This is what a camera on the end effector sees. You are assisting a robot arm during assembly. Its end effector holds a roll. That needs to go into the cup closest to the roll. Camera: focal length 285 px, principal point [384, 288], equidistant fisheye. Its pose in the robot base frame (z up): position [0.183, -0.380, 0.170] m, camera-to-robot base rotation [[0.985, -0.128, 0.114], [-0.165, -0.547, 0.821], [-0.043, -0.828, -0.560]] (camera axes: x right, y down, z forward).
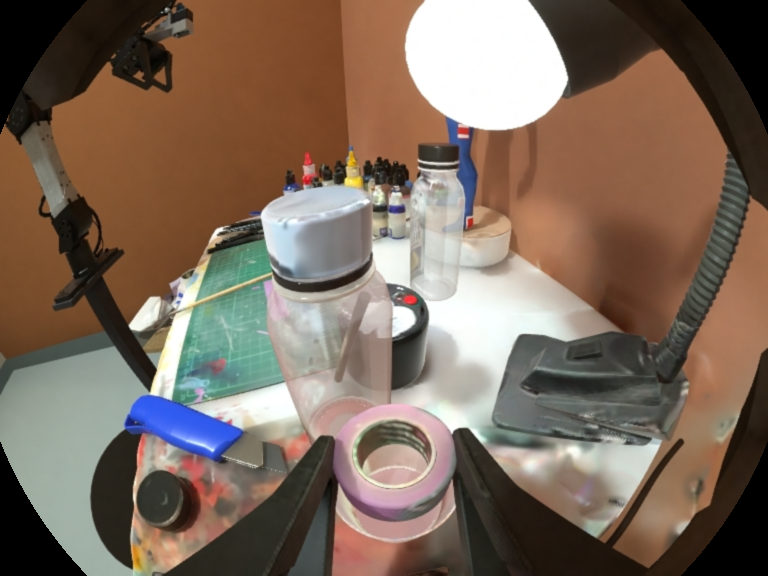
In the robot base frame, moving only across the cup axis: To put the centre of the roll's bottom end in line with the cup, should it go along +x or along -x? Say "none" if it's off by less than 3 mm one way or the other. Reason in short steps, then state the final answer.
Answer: Move right ≈ -0.1 mm, along [0.99, -0.15, 0.00]
Move to the far side ≈ -0.3 mm, along [0.15, 0.99, 0.00]
x: -0.1 × 0.99 + -0.3 × 0.15 = -0.1 mm
So: none
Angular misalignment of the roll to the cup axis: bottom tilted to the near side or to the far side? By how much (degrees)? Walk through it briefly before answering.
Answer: If it were straight, the roll would be seen about 19° from end-on
It's seen about 24° from end-on
Its rear end leans 24 - 19 = 5° to the far side, so its bottom points to the near side
So: near side, 5 deg
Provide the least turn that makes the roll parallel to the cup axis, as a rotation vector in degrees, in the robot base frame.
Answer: [5, -1, 0]
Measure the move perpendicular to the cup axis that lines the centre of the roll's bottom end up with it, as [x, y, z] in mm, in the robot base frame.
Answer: [-0.2, -0.3, 0.0]
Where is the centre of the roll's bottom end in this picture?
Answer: [395, 471]
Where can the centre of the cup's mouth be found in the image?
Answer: [395, 476]
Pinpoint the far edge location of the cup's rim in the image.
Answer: [392, 420]
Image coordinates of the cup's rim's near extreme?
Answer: [397, 539]
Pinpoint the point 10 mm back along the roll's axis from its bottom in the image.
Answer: [394, 460]
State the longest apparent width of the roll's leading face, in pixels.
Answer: 111 px
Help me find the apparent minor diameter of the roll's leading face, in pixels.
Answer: 94 px
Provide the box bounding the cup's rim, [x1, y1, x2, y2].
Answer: [329, 421, 461, 537]
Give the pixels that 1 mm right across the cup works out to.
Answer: 2.5
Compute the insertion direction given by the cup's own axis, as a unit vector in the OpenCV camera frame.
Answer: [0.04, 0.83, 0.56]
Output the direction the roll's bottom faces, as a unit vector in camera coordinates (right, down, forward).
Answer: [0.05, 0.87, 0.49]
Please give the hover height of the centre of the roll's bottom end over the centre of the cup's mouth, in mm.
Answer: 5.6 mm
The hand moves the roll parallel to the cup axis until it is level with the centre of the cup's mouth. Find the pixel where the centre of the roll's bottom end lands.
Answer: [395, 475]
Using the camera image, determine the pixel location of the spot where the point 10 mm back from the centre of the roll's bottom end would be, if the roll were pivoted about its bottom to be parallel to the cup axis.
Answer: [394, 462]
